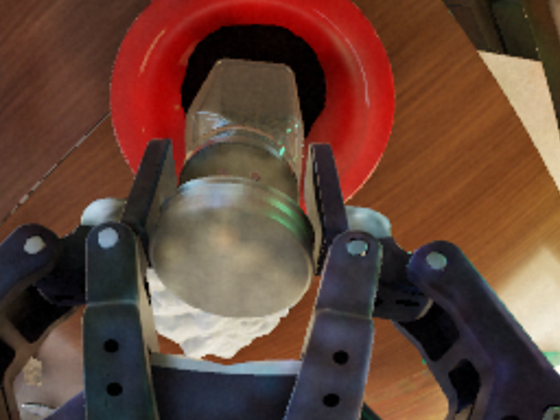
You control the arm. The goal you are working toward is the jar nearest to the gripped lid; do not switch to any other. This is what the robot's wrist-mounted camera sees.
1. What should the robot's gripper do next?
Tilt the gripped lid's tail end 6° nearer to the camera, pivoting on its leading end. Move the gripped lid 0.5 mm to the left. Then slide it straight on.
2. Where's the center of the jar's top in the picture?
(238, 199)
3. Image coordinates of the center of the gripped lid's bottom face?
(235, 241)
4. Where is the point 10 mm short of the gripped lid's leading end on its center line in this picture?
(233, 265)
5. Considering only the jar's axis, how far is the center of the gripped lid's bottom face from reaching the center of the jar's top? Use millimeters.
22.7 mm
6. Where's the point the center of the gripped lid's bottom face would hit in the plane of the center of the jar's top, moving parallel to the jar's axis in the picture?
(239, 200)
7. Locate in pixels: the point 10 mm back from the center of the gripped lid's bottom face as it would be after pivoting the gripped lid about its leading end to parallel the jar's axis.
(233, 263)
